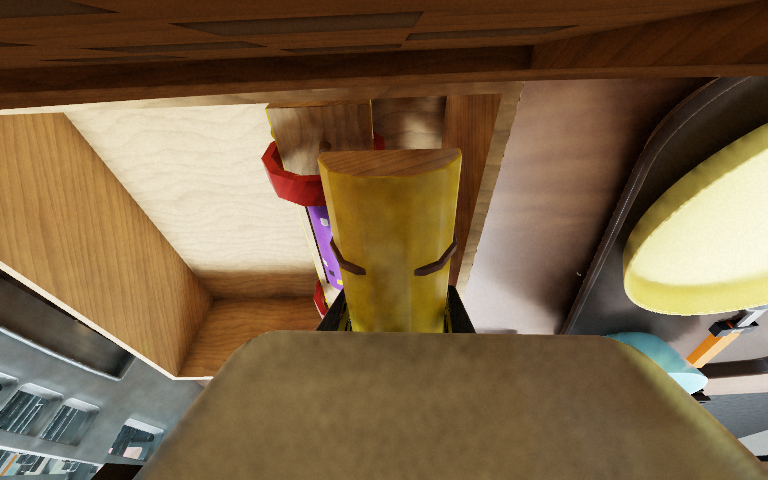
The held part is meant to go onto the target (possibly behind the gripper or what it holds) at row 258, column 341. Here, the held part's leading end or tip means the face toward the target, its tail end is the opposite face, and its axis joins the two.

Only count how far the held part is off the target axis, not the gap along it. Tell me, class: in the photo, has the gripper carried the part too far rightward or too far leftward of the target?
It has carried it too far rightward.
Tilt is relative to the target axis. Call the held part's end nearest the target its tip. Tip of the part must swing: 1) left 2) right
1
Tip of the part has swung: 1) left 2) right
2
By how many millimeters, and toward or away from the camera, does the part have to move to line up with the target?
2.2 mm away from the camera.
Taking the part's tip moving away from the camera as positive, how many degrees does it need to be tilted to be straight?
-7°
